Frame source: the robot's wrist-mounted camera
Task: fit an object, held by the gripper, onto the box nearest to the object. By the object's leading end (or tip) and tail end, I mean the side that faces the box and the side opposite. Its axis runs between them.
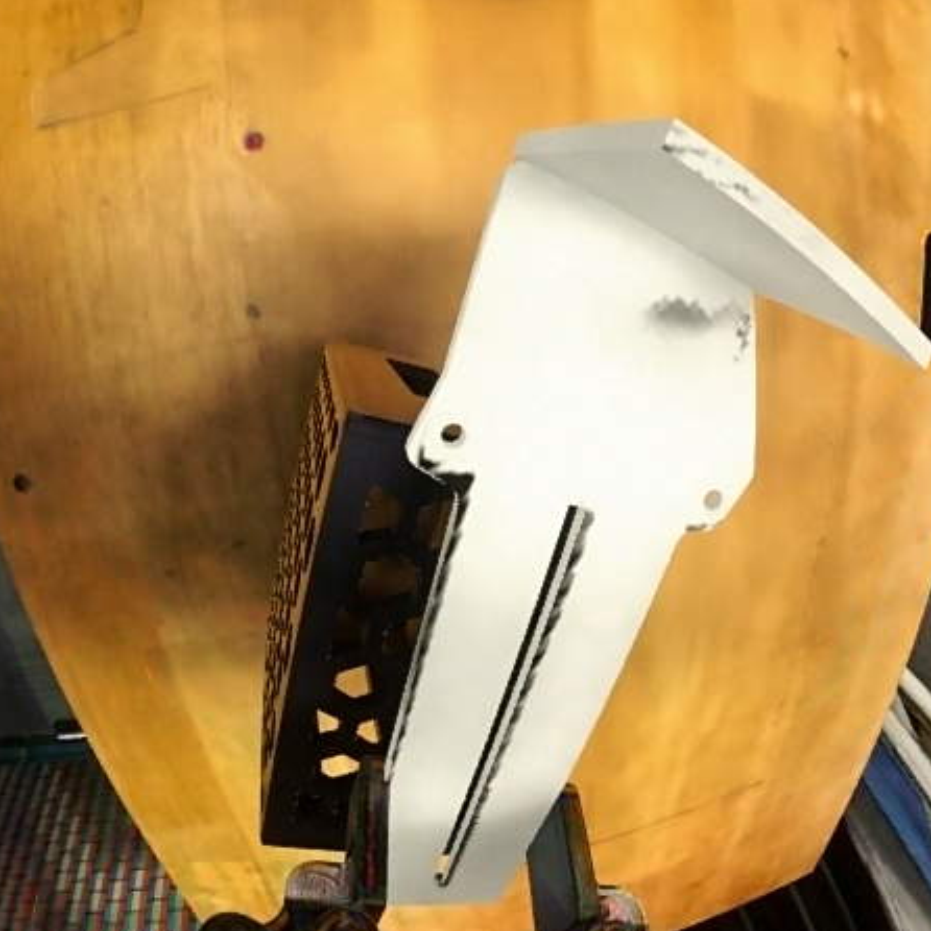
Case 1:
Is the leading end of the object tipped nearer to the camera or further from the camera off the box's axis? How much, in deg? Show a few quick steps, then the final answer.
Leading end at (506, 649)
30 mm back along its center line: (546, 755)
If it were straight, that would be at (559, 753)
The difference has a component of 3.1 px nearer to the camera
At about 4.03 px/mm, that's 3.1 / 4.03 = 0.8 mm
Its tail end leans asin(0.8 / 30) = 2° that way, so its leading end points further from the camera
Answer: 2 degrees further

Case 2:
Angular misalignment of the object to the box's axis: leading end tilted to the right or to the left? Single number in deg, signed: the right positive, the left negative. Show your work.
Leading end at (506, 649)
30 mm back along its center line: (546, 755)
If it were straight, that would be at (559, 753)
The difference has a component of 12.7 px to the left
At about 6.26 px/mm, that's 12.7 / 6.26 = 2.0 mm
Its tail end leans asin(2.0 / 30) = 4° that way, so its leading end points to the right
Answer: 4

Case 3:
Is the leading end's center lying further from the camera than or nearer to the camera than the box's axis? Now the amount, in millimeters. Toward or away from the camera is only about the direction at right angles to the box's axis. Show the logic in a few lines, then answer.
Leading end at (506, 649), box at (439, 699)
Gap along the axis ≈ 27.9 mm
Pushed straight on, it lands at (472, 582)
Its miss has a component of 97.1 px nearer to the camera
Scale that way ≈ 3.26 px/mm
Offset = 97.1 / 3.26 = 29.8 mm
Answer: 29.8 mm nearer
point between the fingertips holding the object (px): (461, 786)
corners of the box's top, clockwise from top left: (344, 414), (667, 494), (495, 857), (258, 848)
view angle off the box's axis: 41 degrees
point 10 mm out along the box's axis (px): (447, 724)
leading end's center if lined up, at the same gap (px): (464, 775)
